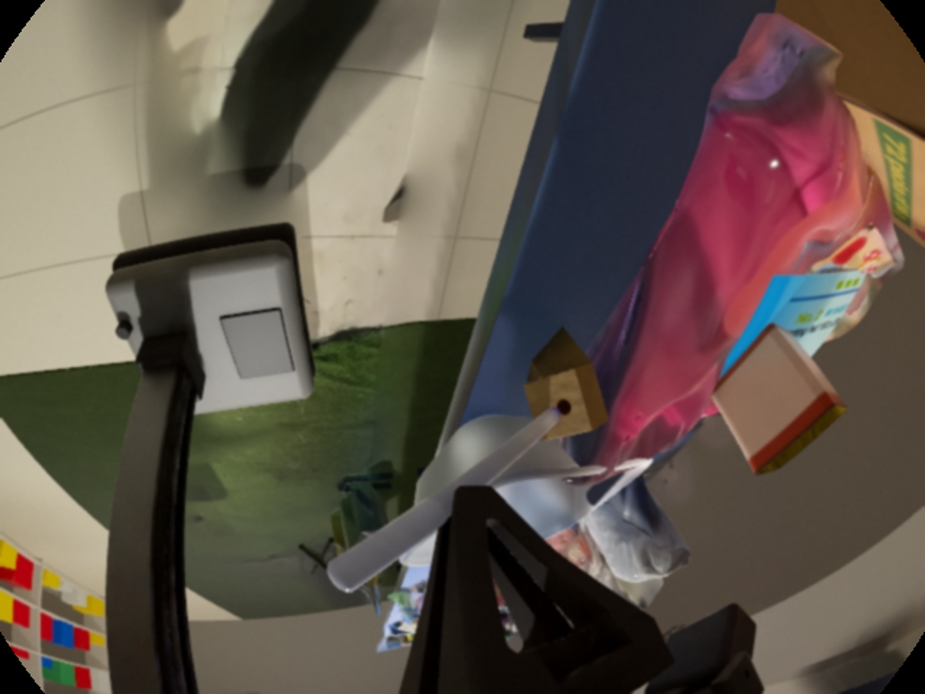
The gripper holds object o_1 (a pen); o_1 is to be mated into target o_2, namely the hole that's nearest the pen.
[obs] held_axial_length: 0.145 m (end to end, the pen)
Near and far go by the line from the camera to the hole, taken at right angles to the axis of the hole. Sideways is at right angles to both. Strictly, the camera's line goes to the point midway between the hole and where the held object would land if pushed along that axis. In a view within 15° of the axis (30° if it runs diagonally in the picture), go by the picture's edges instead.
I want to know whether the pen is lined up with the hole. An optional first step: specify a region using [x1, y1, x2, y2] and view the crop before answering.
[490, 330, 640, 480]
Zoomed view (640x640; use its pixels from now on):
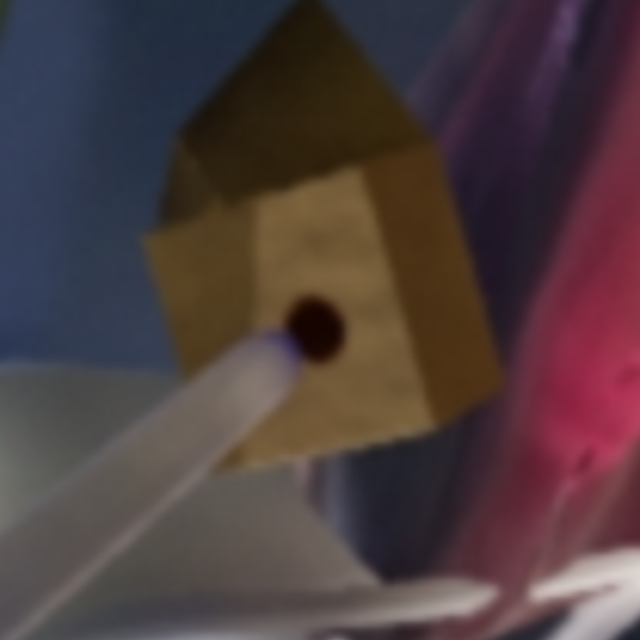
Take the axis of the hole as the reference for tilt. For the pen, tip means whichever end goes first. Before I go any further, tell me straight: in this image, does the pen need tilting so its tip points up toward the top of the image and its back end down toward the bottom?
No
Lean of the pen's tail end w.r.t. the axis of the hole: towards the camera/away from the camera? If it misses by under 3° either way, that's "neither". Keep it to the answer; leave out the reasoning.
Towards
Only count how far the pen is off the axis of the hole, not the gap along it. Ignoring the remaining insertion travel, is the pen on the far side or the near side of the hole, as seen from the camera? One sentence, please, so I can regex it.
It is on the near side.
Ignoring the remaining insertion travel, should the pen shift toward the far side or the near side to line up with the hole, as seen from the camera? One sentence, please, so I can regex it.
It should shift toward the far side.
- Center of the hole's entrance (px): [314, 329]
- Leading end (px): [279, 353]
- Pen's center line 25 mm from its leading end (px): [197, 424]
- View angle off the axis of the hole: 31°
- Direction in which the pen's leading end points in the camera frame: [0.58, -0.18, 0.79]
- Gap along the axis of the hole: 18.7 mm
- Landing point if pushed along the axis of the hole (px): [347, 325]
